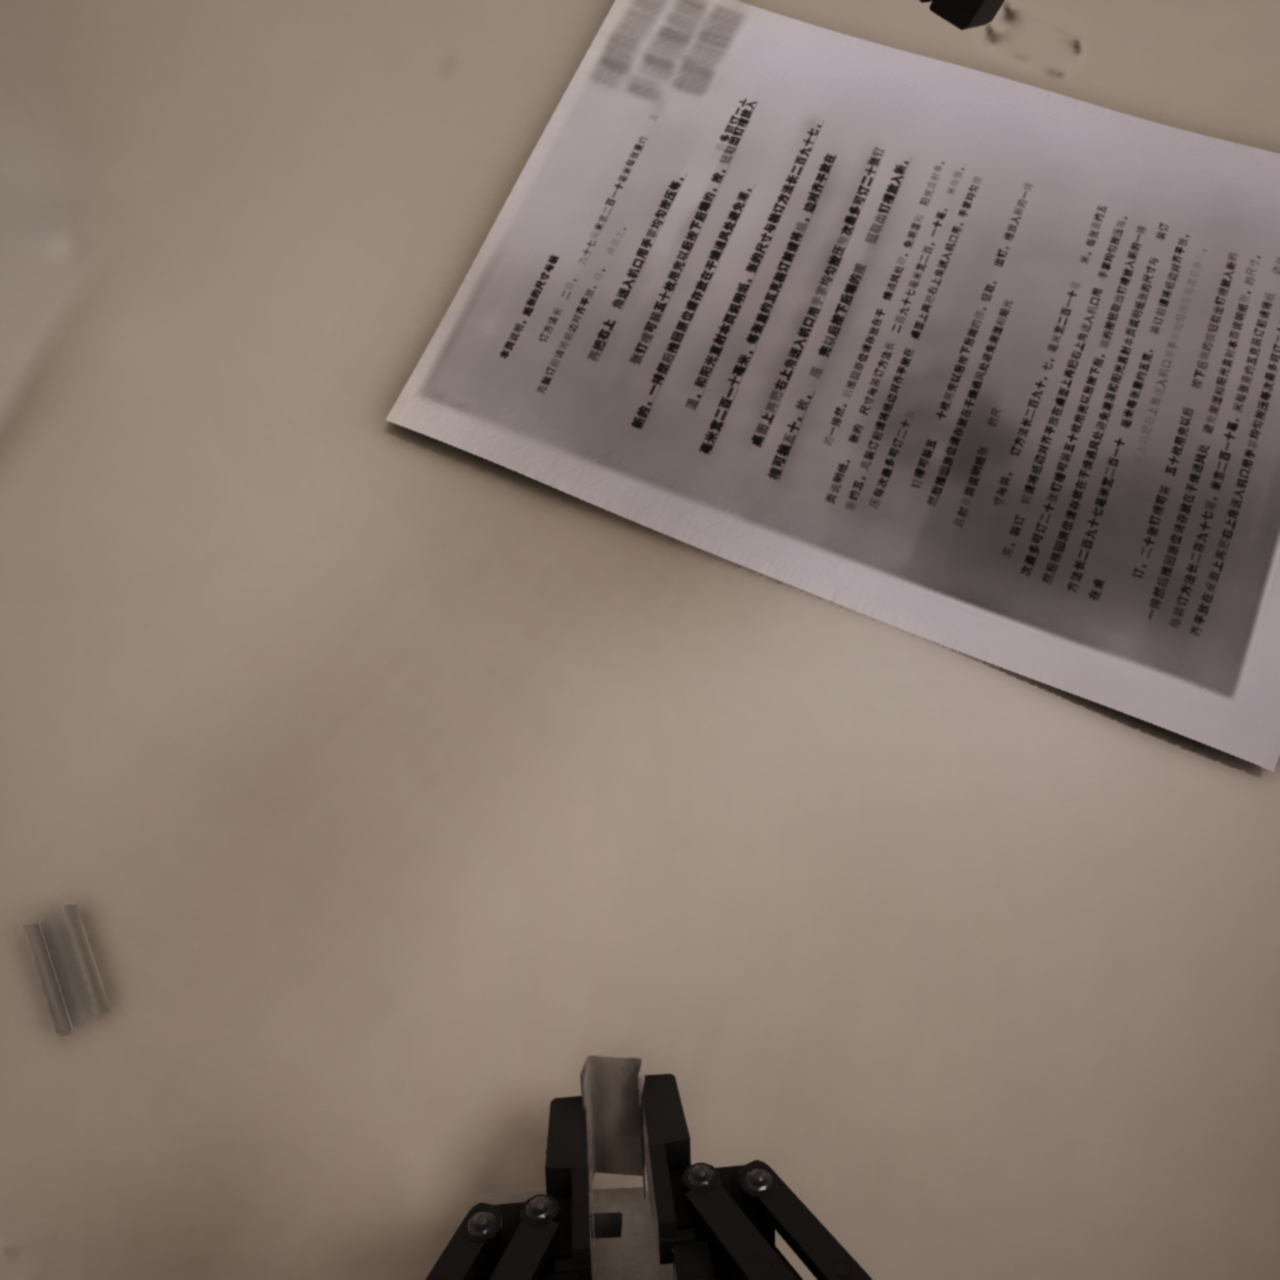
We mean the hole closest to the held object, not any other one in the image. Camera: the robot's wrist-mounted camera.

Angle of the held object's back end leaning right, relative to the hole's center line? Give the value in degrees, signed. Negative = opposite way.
0
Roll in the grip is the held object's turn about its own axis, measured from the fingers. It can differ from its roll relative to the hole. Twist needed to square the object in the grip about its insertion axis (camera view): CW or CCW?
CCW
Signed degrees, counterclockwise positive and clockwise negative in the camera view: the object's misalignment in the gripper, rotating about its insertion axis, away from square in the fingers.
-13°
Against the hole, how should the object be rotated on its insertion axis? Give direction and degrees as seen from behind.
Anticlockwise 7°
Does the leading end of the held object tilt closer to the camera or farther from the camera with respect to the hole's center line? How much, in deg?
7 degrees farther
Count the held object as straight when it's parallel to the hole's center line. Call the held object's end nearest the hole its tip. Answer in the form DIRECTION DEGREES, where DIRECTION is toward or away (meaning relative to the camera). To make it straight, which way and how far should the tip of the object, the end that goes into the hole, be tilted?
toward 7
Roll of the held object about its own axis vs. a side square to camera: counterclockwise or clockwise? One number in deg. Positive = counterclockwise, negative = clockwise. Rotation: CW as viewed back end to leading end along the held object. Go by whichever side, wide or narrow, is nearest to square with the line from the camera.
-12
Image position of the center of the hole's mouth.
(590, 1225)
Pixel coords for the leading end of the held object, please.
(619, 1184)
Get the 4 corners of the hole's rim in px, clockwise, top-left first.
(561, 1214), (622, 1212), (621, 1237), (557, 1239)
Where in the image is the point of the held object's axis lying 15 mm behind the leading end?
(615, 1120)
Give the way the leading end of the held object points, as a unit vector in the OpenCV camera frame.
[0.05, 0.99, 0.15]
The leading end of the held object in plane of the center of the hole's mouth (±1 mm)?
no
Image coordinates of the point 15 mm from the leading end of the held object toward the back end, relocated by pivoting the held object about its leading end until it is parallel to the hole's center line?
(614, 1115)
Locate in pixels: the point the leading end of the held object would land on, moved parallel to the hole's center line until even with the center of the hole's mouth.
(621, 1221)
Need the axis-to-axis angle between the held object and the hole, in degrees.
7
